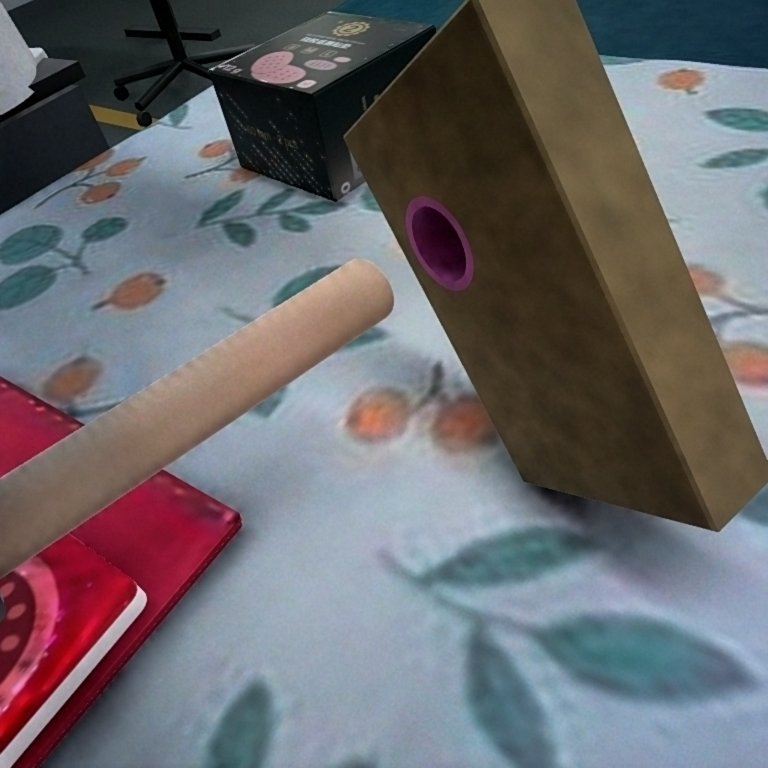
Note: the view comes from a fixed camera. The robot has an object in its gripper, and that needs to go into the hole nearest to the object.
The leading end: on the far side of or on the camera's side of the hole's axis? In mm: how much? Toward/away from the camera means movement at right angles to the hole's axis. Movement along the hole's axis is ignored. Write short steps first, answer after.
Leading end at (382, 280), hole at (438, 245)
Gap along the axis ≈ 15.1 mm
Pushed straight in, it lands at (431, 251)
Its miss has a component of 9.3 px away from the camera
Scale that way ≈ 2.13 px/mm
Offset = 9.3 / 2.13 = 4.4 mm
Answer: far side, 4.4 mm
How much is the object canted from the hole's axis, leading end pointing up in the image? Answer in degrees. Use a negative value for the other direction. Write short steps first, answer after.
Leading end at (382, 280)
50 mm back along its center line: (197, 400)
If it were straight, that would be at (192, 393)
The difference has a component of 8.4 px down in the image
At about 4.89 px/mm, that's 8.4 / 4.89 = 1.7 mm
Its tail end leans asin(1.7 / 50) = 2° that way, so its leading end points up in the image
Answer: 2
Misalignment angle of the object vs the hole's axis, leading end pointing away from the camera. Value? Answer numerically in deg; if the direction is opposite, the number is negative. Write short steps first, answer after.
If it were straight, the object would be seen about 66° from end-on
It's seen about 65° from end-on
Its tail end leans 66 - 65 = 1° towards the camera, so its leading end points away from the camera
Answer: 1
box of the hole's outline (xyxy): [412, 206, 466, 281]
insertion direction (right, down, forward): [0.78, -0.52, 0.33]
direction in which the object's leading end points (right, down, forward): [0.76, -0.55, 0.34]
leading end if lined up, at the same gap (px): (388, 274)
